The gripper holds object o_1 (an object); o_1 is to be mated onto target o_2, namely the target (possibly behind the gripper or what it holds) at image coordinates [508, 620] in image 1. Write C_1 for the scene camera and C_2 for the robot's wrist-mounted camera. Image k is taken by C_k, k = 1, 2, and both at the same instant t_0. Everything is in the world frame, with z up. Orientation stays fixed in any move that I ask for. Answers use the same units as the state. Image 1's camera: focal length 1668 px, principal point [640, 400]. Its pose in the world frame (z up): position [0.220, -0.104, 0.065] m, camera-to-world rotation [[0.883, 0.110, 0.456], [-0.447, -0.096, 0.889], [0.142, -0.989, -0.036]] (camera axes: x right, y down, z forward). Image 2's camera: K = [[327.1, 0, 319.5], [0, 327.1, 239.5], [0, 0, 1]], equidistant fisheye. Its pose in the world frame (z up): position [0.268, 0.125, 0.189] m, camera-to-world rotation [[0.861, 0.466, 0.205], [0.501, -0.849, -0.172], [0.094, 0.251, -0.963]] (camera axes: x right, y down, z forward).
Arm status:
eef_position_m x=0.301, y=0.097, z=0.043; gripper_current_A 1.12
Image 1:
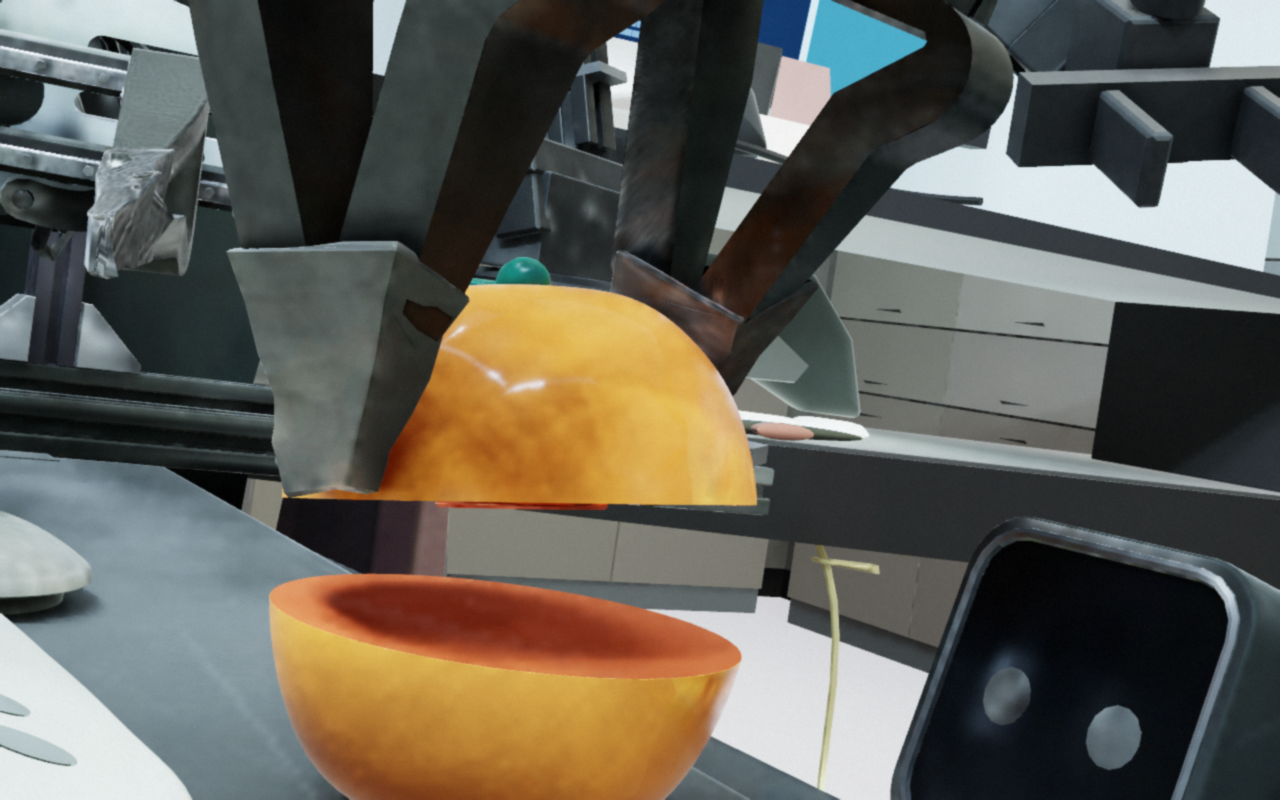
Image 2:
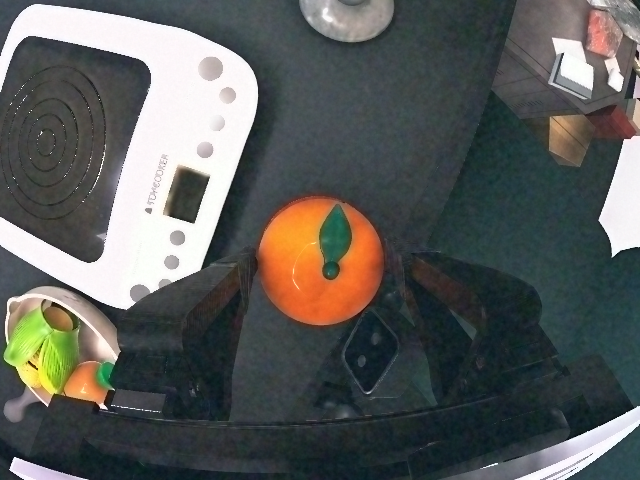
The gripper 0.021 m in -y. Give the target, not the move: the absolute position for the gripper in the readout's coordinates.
x=0.301, y=0.076, z=0.043
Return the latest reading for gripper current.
1.12 A
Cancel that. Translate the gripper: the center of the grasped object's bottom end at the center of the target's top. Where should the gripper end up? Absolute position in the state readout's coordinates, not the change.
x=0.301, y=0.097, z=0.029
